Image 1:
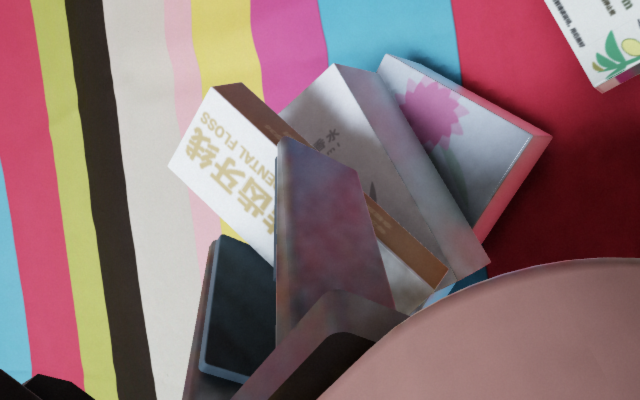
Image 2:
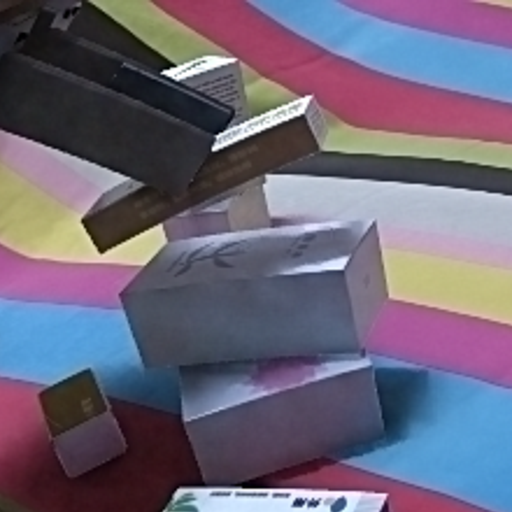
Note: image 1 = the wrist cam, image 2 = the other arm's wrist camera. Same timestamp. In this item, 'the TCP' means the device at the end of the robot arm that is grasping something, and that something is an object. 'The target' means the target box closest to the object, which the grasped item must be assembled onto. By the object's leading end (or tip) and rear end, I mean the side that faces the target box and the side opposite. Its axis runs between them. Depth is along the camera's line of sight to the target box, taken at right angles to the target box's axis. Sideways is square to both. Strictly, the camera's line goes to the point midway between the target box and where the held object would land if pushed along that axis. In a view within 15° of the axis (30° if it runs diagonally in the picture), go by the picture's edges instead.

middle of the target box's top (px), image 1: [347, 197]
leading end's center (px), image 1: [313, 207]
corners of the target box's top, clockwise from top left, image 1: [256, 130], [334, 60], [460, 280], [359, 332]
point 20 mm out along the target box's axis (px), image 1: [313, 202]
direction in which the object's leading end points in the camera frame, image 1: [0.44, -0.28, 0.85]
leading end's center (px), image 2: [213, 188]
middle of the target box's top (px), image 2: [245, 252]
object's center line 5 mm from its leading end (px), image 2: [207, 176]
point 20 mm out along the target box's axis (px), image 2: [233, 203]
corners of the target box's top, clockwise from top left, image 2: [165, 241], [377, 218], [342, 268], [116, 295]
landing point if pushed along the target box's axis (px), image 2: [231, 259]
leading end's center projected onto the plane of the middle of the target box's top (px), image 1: [362, 199]
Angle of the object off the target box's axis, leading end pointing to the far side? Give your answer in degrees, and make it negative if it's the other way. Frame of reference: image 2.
-6
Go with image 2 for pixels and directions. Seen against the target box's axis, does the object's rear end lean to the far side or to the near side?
far side
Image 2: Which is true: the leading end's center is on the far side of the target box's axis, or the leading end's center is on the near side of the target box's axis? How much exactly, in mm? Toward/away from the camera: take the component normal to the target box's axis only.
2.5 mm to the near side
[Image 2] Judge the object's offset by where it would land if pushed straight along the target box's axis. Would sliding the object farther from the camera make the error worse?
No
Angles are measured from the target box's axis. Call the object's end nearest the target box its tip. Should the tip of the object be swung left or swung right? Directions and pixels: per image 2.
It should be swung left.
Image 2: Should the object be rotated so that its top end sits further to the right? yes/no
yes
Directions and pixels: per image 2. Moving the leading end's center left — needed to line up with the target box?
no
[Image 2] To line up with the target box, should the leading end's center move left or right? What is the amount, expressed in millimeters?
5.3 mm right
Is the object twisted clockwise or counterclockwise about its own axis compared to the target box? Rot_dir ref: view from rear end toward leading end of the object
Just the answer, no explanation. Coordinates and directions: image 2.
counterclockwise
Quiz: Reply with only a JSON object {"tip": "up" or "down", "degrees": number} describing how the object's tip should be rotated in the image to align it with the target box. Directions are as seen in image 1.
{"tip": "down", "degrees": 13}
